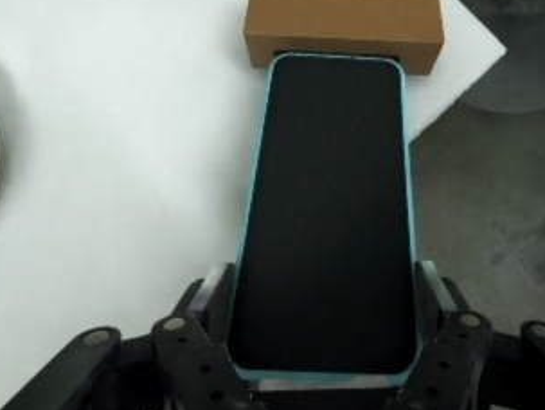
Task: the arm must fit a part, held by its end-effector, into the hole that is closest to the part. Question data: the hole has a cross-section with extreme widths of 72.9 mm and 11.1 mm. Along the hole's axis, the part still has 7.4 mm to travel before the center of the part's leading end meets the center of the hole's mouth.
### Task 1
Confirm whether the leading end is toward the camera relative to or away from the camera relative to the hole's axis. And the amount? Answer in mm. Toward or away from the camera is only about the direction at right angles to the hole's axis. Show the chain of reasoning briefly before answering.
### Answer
Leading end at (337, 58), hole at (337, 57)
Gap along the axis ≈ 7.4 mm
Pushed straight in, it lands at (337, 47)
Its miss has a component of 10.5 px toward the camera
Scale that way ≈ 0.98 px/mm
Offset = 10.5 / 0.98 = 10.7 mm
So: 10.7 mm toward

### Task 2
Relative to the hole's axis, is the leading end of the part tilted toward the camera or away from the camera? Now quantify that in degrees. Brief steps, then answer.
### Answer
If it were straight, the part would be seen about 57° from end-on
It's seen about 52° from end-on
Its rear end leans 57 - 52 = 5° toward the camera, so its leading end points away from the camera
So: 5° away
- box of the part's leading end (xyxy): [282, 51, 392, 65]
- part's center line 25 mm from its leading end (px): (335, 97)
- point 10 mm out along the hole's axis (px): (336, 72)
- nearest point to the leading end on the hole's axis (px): (336, 68)
